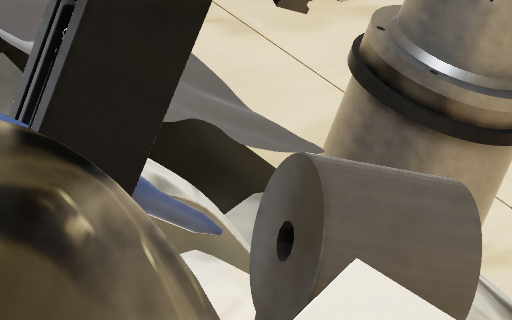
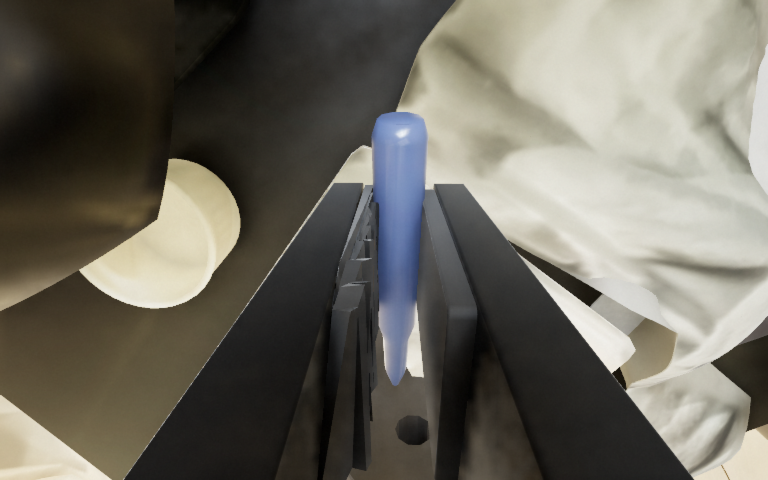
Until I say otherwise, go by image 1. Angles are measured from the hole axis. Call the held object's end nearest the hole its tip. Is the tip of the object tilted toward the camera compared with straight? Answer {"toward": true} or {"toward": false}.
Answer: {"toward": false}

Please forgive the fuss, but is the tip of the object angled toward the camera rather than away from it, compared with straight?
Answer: No

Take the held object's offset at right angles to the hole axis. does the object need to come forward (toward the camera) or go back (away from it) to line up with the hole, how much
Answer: back, 6.6 mm

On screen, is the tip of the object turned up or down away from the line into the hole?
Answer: down

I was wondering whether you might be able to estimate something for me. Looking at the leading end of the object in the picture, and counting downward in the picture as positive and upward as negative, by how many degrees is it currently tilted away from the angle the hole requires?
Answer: +13°

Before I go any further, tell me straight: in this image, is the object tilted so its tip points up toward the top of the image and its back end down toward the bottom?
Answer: No
